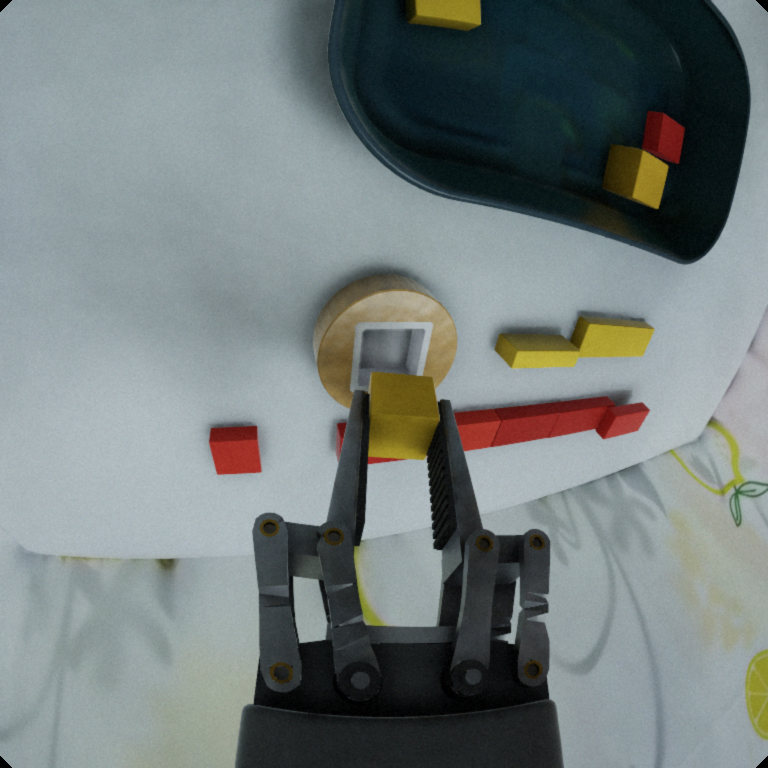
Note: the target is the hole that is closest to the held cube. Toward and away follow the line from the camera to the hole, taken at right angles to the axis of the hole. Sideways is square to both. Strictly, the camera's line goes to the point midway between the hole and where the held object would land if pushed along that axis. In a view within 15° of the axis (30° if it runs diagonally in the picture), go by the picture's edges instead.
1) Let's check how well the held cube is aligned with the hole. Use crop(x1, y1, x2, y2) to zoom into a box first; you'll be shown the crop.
crop(270, 290, 460, 480)
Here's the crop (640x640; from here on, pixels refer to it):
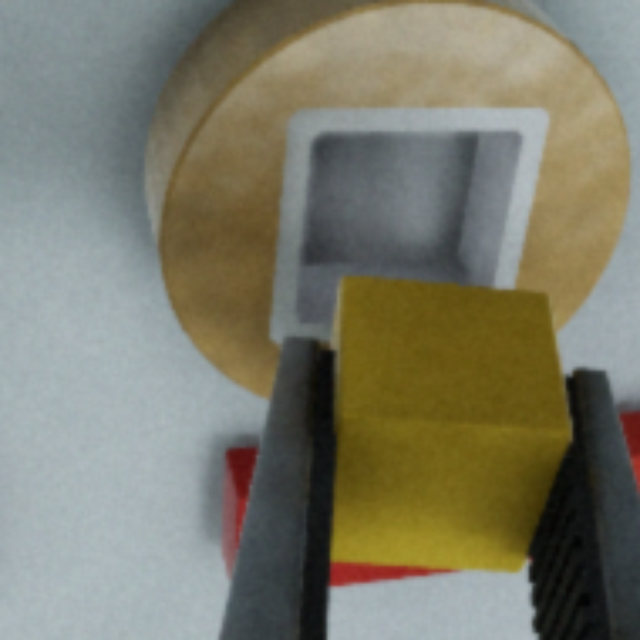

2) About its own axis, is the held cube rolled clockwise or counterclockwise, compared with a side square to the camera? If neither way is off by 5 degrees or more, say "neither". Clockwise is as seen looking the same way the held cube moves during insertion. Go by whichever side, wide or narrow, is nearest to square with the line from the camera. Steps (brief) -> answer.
Across its leading end, its midline runs from [329, 348] to [529, 365]
Square to the camera, that would run from [329, 362] to [531, 351]
So it's rolled about 11° clockwise
=> Clockwise

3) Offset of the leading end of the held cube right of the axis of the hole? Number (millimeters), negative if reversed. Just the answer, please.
-5.2

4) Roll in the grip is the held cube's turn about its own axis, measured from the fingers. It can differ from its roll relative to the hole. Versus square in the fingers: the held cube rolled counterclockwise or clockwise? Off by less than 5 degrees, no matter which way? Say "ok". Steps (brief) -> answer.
Across its leading end, its midline runs from [329, 348] to [529, 365]
Square in the fingers, that would run from [329, 347] to [529, 366]
So it's rolled about 1° counterclockwise
=> ok

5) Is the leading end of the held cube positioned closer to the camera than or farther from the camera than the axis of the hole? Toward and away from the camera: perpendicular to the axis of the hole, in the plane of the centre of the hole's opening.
Farther

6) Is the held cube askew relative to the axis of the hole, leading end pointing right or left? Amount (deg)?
Right, 16 degrees

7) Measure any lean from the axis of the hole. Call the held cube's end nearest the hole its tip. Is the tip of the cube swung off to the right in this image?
Yes.
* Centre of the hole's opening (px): [406, 229]
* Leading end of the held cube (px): [430, 356]
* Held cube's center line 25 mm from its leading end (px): [437, 493]
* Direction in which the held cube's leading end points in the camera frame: [-0.01, -0.68, 0.73]
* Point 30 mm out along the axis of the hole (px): [470, 350]
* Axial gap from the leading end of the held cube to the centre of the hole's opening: 17.0 mm
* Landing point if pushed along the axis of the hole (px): [398, 289]
